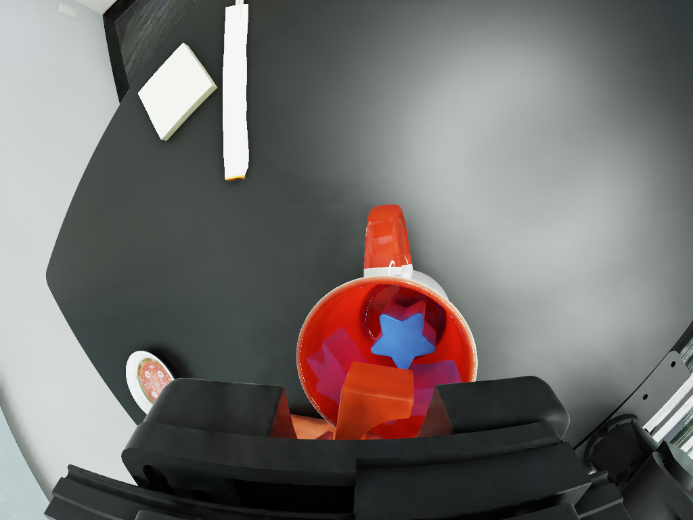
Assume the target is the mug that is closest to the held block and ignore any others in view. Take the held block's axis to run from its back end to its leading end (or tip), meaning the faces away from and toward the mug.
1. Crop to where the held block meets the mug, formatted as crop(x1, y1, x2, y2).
crop(180, 150, 550, 520)
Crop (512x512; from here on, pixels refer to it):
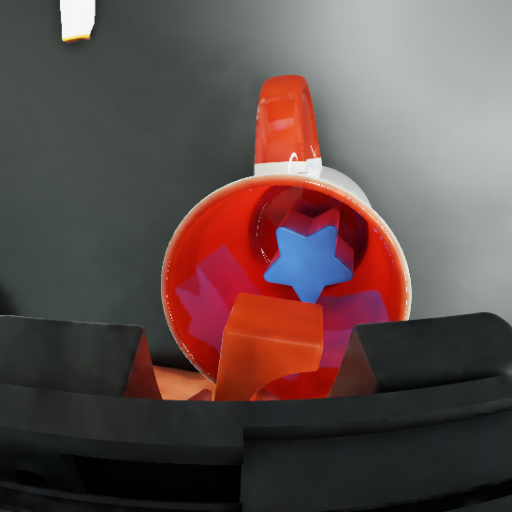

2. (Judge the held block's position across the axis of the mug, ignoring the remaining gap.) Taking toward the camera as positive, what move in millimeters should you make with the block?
26.5 mm

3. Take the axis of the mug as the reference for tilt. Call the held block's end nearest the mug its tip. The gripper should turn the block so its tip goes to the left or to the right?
So the tip goes to the right.
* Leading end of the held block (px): [268, 369]
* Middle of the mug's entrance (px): [280, 303]
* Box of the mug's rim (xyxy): [168, 184, 401, 402]
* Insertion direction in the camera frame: [0.25, -0.08, 0.96]
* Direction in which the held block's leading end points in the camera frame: [0.17, -0.11, 0.98]
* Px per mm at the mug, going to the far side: 2.6
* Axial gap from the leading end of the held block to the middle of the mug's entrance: 2.0 mm
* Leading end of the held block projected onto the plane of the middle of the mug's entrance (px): [268, 367]
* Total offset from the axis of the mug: 26.8 mm
